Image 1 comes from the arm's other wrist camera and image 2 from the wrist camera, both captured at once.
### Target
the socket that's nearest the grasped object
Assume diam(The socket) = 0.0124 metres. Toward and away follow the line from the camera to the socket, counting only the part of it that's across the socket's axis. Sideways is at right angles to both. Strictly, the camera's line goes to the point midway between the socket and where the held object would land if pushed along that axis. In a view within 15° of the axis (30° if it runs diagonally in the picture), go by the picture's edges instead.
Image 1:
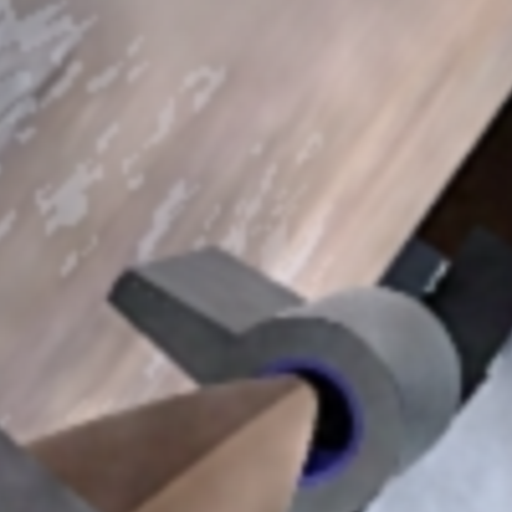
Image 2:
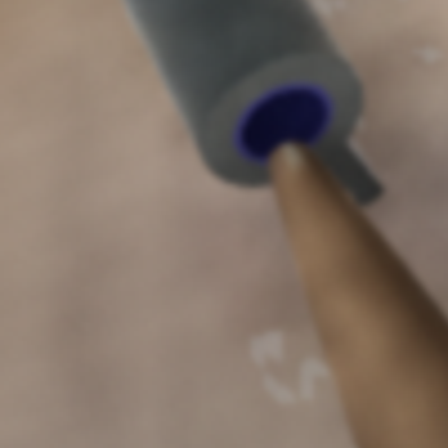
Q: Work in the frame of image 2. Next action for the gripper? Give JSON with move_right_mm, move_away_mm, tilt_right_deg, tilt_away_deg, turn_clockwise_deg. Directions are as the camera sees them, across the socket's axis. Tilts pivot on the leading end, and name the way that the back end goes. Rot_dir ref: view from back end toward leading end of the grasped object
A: {"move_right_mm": 1.7, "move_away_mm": -2.2, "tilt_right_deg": 1, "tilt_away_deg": 3, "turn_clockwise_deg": 0}
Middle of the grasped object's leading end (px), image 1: (290, 401)
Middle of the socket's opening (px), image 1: (299, 422)
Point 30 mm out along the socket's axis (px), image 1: (224, 467)
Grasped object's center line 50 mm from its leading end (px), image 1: (179, 499)
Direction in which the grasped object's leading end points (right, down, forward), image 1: [0.16, 0.00, 0.99]
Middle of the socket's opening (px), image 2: (284, 124)
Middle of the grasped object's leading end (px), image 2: (286, 153)
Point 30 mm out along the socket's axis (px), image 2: (375, 281)
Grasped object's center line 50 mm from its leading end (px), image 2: (435, 434)
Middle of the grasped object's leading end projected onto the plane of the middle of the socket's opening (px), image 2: (278, 139)
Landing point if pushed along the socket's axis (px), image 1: (297, 397)
